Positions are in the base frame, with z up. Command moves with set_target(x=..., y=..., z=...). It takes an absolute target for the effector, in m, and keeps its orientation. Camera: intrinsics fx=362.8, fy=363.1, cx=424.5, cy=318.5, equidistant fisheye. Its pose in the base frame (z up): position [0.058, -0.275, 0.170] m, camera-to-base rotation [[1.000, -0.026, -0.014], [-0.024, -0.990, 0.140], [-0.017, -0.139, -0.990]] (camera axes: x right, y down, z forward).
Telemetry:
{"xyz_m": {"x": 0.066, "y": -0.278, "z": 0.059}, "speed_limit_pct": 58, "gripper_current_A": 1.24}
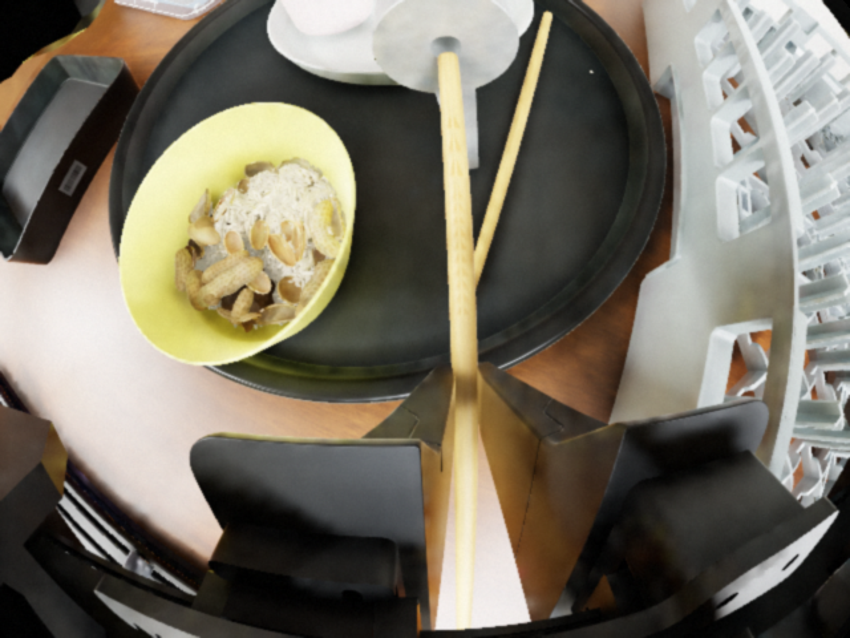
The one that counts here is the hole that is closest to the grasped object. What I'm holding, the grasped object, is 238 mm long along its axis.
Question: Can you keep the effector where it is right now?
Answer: set_target(x=0.066, y=-0.278, z=0.059)
